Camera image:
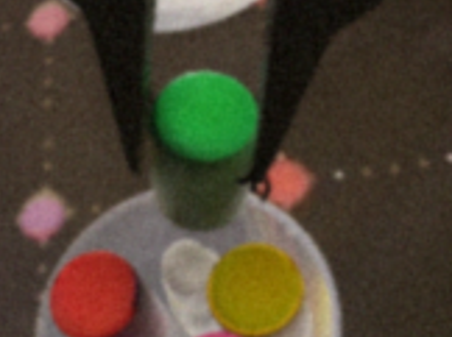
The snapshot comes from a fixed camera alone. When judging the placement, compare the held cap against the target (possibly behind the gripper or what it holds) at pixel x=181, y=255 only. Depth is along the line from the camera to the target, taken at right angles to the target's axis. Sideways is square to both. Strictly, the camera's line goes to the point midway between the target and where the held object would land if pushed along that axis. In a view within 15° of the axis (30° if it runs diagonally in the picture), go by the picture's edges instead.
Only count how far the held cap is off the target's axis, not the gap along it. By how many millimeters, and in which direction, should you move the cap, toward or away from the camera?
3.1 mm toward the camera

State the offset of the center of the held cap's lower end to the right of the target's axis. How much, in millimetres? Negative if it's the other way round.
+8.7

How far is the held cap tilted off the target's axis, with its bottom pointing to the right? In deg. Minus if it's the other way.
-12

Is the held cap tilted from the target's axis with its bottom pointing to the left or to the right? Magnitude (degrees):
Left, 12°
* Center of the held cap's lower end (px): [200, 186]
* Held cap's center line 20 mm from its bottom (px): [204, 127]
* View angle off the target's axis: 22°
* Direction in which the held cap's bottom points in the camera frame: [-0.05, 0.47, 0.88]
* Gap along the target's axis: 15.2 mm
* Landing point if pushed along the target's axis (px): [215, 219]
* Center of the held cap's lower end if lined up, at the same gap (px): [162, 226]
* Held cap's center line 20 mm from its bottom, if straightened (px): [176, 132]
